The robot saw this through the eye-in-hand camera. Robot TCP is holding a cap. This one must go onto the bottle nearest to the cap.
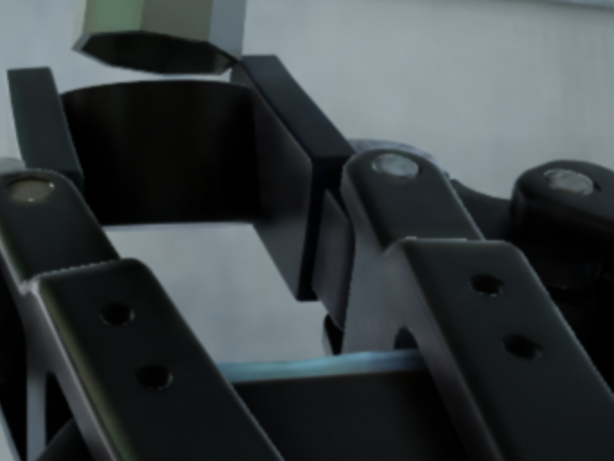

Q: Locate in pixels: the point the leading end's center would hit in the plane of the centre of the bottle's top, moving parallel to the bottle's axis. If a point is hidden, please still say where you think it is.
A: (153, 61)
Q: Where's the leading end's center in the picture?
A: (150, 94)
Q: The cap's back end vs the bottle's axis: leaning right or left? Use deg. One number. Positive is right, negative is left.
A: 9
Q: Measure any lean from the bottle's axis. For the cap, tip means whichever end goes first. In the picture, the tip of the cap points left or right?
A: left
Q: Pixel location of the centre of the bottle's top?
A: (153, 55)
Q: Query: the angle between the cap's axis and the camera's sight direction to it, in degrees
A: 82°
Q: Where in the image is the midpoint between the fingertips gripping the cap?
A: (137, 121)
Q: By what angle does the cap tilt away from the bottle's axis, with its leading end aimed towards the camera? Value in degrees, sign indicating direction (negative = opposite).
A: 4
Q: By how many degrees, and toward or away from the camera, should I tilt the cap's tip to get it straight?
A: 4 degrees, away from the camera.
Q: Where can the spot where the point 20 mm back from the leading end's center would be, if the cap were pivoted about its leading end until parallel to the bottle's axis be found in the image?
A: (135, 226)
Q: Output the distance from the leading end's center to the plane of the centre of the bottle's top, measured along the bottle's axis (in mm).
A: 5.3 mm
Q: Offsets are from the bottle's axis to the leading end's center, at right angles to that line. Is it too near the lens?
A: No
